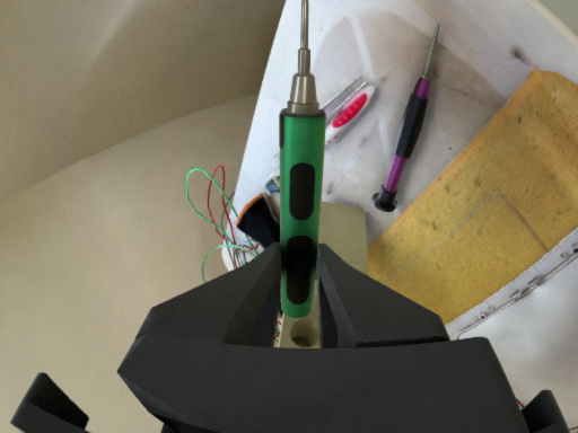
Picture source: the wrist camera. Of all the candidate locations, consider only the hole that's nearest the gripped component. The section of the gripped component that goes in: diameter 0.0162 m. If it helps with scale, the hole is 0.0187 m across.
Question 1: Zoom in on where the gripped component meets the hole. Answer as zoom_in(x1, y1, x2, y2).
zoom_in(200, 200, 400, 400)
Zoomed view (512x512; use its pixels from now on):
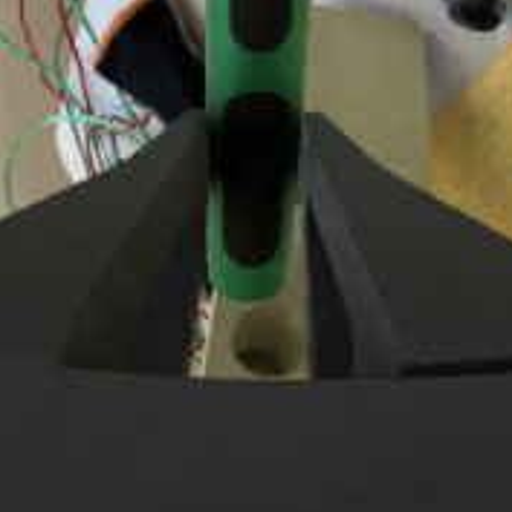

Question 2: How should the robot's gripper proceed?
Tilt the gripped component's tail end 9 deg right and 13 deg closer to the camera, pivoting on its leading end. Shift the gripped component 9.0 mm right. Then slide it straight in.

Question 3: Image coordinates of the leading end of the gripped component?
[248, 274]

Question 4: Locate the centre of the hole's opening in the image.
[270, 340]

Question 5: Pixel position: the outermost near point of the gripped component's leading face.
[236, 304]

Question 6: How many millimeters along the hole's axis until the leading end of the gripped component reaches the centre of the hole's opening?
29.7 mm

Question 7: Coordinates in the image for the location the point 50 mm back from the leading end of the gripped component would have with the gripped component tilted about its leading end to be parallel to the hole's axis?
[287, 123]
